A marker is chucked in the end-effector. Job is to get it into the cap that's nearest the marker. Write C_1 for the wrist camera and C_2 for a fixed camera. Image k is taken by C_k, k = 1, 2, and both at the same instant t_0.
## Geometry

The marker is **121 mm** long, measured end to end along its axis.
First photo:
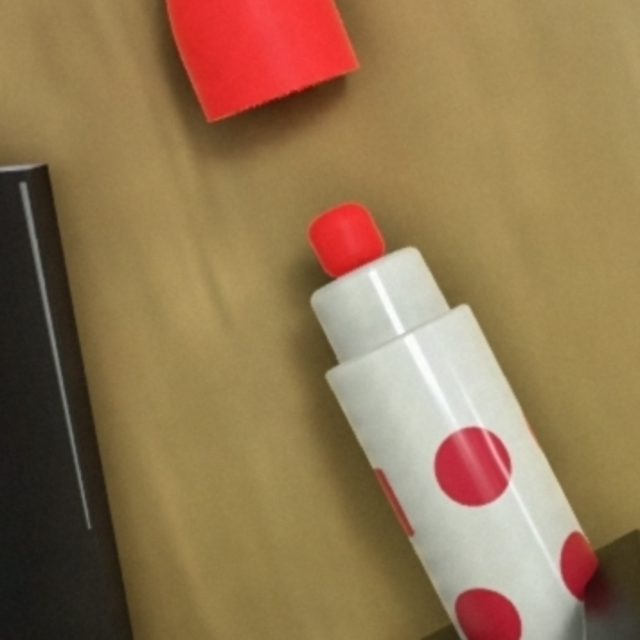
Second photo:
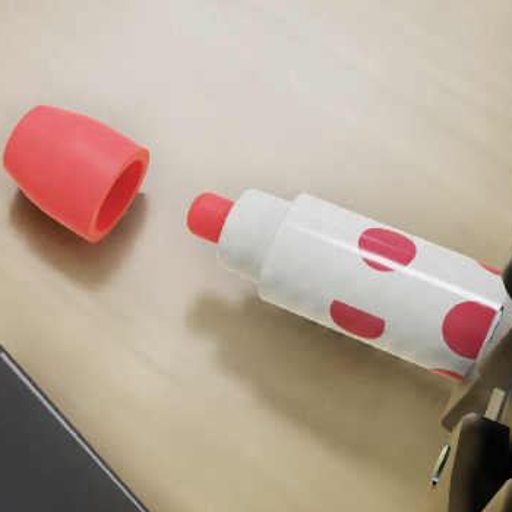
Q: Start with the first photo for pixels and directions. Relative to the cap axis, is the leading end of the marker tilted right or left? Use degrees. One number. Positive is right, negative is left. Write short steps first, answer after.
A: Leading end at [331, 211]
50 mm back along its center line: [543, 625]
If it were straight, that would be at [499, 624]
The difference has a component of 38.9 px right
At about 9.08 px/mm, that's 38.9 / 9.08 = 4.3 mm
Its back end leans asin(4.3 / 50) = 5° that way, so its leading end points left
Answer: -5

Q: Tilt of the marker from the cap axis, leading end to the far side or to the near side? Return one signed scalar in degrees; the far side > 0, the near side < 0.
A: 9

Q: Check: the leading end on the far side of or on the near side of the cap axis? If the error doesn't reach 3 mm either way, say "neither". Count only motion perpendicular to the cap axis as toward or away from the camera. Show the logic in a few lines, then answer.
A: The first photo: leading end at [331, 211], cap at [284, 94]
The second photo: leading end at [192, 209], cap at [119, 195]
Let g be the gap along the axis, d the offset away from the first photo's camera, and s the offset to the right in the first photo
s ≈ -0.1 mm
In the first photo it looks 12.9 mm out along the axis: 1.0 g + 0.01 d = 12.9
In the second photo it looks -4.1 mm across the axis (down is positive): 0.49 d - 0.87 s = -4.1
Solving: g = 13.0 mm, d = -8.5 mm
Answer: Near side
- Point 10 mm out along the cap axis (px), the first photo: [319, 180]
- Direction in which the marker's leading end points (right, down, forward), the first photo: [-0.44, -0.89, -0.08]
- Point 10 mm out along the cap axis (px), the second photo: [171, 228]
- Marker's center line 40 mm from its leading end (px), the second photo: [440, 310]
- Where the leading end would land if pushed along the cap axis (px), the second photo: [122, 166]
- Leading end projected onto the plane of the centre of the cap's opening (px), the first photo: [283, 93]
